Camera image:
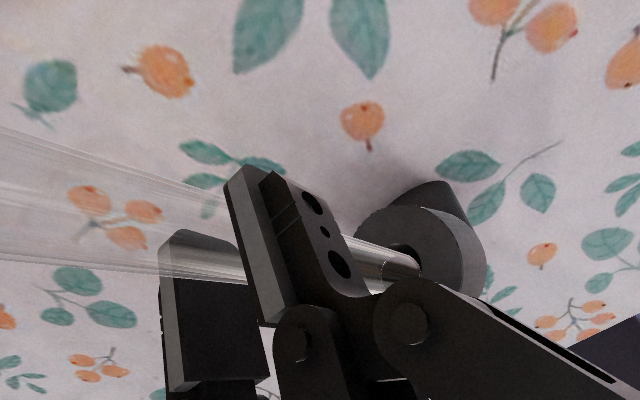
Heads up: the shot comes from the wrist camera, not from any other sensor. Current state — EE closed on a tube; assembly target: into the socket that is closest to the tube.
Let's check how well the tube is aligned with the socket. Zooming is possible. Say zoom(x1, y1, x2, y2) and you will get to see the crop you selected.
zoom(330, 220, 450, 340)
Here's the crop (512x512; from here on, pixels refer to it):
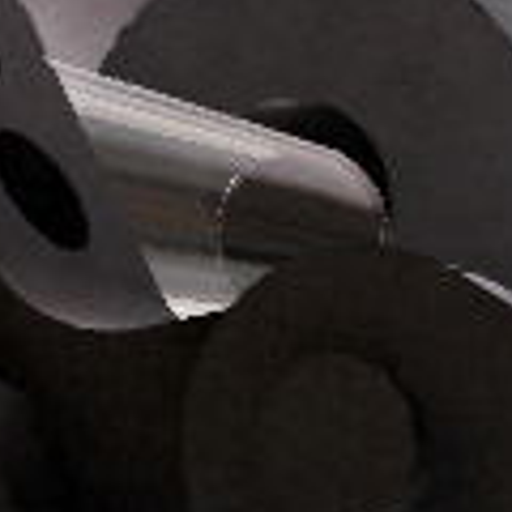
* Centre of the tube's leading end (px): (298, 240)
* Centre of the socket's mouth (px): (294, 198)
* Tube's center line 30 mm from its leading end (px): (153, 210)
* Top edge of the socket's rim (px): (281, 98)
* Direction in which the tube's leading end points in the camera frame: [0.58, 0.24, 0.78]
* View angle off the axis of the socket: 26 deg
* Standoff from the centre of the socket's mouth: 8.5 mm
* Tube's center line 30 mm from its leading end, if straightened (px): (146, 258)
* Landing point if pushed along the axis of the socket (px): (334, 236)
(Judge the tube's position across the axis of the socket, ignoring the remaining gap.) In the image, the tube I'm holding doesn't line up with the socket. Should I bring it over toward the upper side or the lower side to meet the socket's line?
upper
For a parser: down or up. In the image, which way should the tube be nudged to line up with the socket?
up
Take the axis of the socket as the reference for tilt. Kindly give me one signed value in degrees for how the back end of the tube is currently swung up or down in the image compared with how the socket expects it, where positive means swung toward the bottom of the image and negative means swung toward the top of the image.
-8°
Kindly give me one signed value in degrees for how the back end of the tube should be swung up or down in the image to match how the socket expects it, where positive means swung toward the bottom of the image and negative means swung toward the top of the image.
+8°
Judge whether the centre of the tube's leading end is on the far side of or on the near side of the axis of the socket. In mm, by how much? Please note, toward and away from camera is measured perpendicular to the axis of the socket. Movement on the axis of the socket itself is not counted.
Near side, 4.0 mm
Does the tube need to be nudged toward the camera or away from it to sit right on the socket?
Away from it
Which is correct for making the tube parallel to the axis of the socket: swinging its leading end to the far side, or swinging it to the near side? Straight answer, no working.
Near side
